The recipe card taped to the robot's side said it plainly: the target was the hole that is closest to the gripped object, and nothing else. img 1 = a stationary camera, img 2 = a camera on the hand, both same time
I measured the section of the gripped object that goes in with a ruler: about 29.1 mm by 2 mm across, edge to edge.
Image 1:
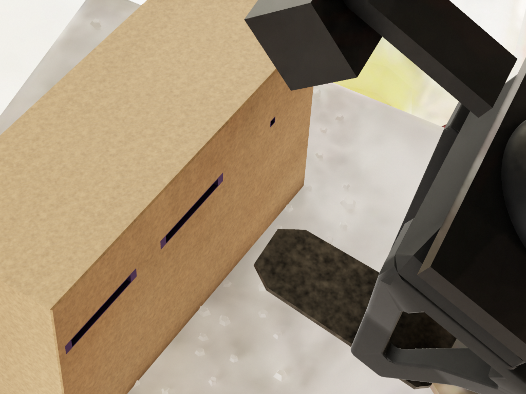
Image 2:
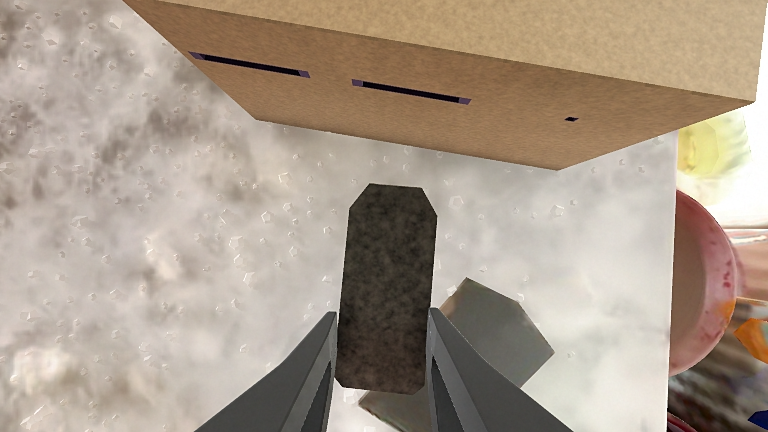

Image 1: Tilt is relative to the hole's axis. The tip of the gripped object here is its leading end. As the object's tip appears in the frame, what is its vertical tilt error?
Tip tilted up

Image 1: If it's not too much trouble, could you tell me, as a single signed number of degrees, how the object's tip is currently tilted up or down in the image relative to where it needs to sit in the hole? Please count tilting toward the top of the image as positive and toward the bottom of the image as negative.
+4°

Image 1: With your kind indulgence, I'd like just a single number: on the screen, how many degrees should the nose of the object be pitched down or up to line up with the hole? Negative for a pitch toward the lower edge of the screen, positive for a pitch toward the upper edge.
-4°

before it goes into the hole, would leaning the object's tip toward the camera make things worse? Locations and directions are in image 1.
yes

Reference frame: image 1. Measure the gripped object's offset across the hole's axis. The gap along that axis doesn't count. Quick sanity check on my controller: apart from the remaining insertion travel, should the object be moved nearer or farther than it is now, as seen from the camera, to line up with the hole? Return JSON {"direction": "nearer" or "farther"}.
{"direction": "farther"}

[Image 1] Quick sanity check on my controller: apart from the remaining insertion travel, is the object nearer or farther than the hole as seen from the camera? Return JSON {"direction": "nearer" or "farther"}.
{"direction": "nearer"}

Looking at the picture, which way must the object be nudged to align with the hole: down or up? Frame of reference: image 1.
Down
